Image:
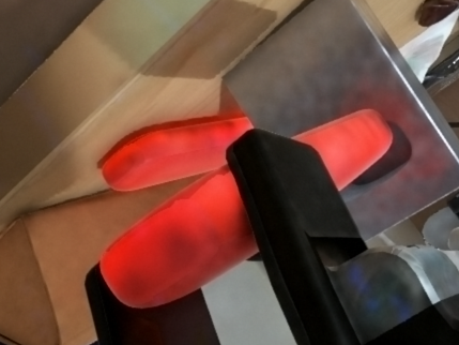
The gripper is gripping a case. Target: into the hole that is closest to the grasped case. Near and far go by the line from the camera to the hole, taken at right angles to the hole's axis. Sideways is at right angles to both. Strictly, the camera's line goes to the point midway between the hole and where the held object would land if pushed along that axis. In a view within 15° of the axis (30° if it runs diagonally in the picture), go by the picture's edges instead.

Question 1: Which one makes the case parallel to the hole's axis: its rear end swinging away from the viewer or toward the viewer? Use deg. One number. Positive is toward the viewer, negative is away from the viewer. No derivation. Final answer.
0
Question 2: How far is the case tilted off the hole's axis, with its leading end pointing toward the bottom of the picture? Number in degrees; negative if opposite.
-1
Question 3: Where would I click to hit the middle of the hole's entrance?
(360, 163)
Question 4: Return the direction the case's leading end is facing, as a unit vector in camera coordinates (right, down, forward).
[0.28, -0.15, 0.95]
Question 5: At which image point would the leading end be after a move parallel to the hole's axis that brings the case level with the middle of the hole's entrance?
(358, 143)
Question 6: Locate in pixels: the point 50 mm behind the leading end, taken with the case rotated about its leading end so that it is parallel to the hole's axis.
(287, 179)
